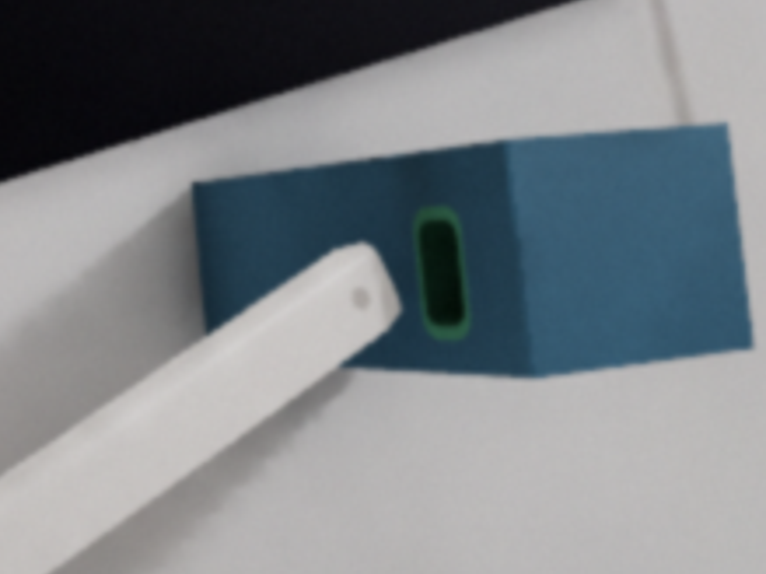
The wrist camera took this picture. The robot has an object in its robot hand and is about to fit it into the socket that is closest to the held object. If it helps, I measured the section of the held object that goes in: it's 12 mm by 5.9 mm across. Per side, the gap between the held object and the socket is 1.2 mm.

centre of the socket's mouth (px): [441, 273]
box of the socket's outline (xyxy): [418, 218, 464, 327]
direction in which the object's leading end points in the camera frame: [0.76, -0.41, 0.50]
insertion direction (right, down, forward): [0.93, -0.06, 0.37]
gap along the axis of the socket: 9.5 mm
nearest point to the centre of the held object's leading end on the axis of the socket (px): [381, 279]
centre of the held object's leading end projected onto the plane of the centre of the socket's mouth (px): [439, 270]
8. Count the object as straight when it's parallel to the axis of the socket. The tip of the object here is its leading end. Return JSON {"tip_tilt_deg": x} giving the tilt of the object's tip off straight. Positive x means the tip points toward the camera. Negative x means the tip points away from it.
{"tip_tilt_deg": -8}
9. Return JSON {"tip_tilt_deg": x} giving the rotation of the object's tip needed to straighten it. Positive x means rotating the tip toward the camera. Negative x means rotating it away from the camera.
{"tip_tilt_deg": 8}
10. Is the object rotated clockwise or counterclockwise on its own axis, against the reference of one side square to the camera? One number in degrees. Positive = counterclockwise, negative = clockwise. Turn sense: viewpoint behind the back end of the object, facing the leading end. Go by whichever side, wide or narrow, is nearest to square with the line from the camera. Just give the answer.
-19
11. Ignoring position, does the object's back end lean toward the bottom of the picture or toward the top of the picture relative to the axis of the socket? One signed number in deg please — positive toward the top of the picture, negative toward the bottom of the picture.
-22
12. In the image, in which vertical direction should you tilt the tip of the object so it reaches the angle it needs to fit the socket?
Down
